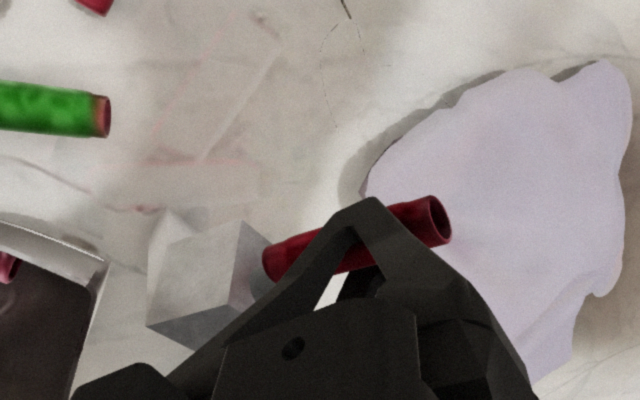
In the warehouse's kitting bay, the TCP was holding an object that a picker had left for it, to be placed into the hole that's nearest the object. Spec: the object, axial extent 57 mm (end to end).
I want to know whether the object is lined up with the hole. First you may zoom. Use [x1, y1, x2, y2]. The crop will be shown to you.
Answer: [160, 100, 460, 400]
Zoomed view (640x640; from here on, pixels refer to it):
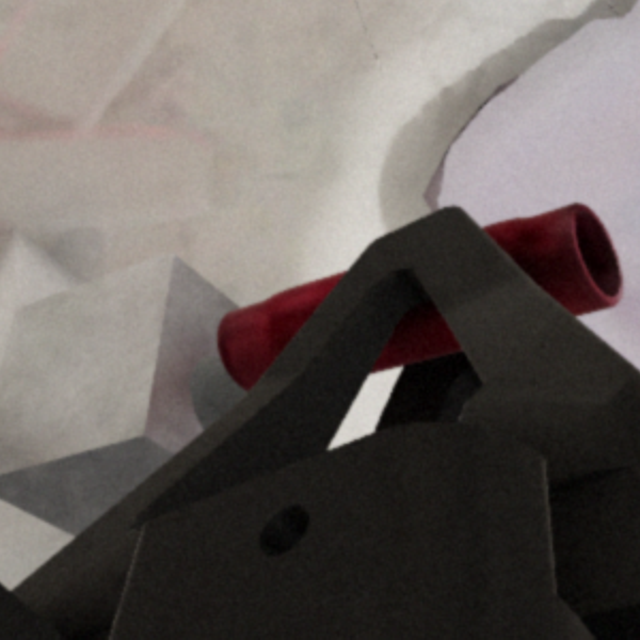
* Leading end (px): (248, 353)
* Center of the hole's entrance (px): (226, 405)
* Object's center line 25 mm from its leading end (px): (384, 314)
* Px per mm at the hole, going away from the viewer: 3.8
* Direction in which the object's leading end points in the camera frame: [-0.80, 0.28, 0.53]
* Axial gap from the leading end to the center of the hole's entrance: 5.4 mm
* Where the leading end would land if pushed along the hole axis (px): (220, 361)
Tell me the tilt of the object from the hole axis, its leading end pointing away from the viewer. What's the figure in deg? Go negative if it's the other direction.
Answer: 6
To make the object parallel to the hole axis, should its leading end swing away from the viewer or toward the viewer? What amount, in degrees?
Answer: 6° toward
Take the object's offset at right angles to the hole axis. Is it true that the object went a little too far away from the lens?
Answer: Yes
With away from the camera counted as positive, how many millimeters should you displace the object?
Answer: -1.6 mm
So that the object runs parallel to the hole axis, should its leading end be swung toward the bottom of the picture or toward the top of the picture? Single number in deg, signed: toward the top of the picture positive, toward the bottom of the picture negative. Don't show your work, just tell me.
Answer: -1
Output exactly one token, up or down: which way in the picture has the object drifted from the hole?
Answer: up
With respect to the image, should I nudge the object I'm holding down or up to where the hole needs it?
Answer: down
